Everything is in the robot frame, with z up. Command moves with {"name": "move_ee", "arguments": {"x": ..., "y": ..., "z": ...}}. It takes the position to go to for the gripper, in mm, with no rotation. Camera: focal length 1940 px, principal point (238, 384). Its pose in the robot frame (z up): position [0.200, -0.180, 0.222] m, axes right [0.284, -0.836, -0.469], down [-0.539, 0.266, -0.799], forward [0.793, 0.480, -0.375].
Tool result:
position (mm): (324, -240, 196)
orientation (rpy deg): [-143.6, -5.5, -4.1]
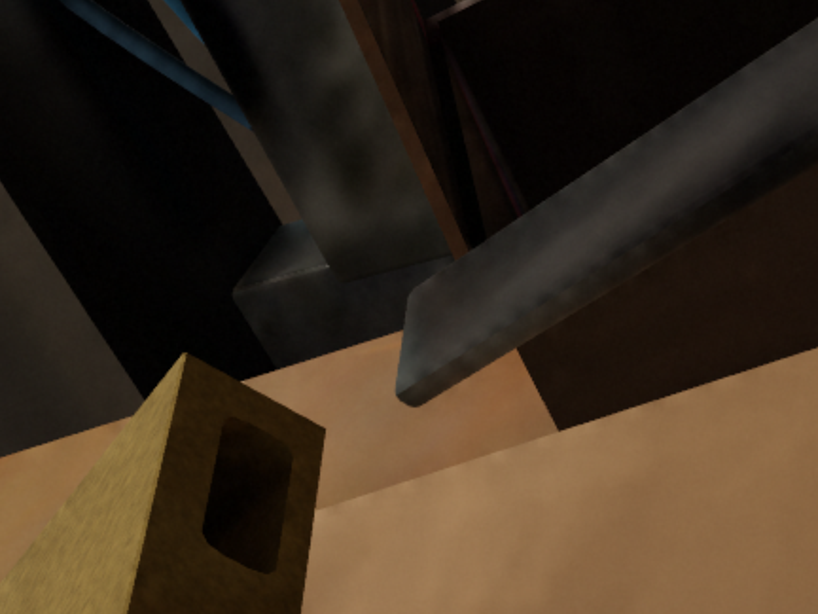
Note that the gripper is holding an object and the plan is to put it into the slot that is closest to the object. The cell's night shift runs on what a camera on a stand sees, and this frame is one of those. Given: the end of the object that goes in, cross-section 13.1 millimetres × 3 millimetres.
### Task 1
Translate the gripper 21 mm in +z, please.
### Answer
{"name": "move_ee", "arguments": {"x": 324, "y": -240, "z": 217}}
